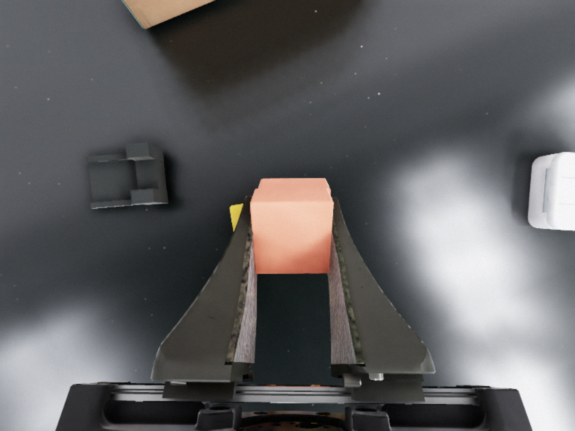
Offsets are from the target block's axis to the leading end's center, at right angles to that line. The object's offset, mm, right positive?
15 mm
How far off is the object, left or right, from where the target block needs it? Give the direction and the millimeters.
15 mm right
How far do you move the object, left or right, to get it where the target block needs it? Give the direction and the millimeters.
15 mm left
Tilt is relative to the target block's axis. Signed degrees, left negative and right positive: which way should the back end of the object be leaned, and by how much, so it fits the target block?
+3.8°
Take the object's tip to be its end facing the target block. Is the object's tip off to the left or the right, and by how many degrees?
The right, 3.8°
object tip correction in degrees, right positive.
-3.8
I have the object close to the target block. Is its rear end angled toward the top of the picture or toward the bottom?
Bottom
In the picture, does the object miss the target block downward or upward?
It misses upward in the picture.
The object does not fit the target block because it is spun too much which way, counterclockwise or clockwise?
clockwise
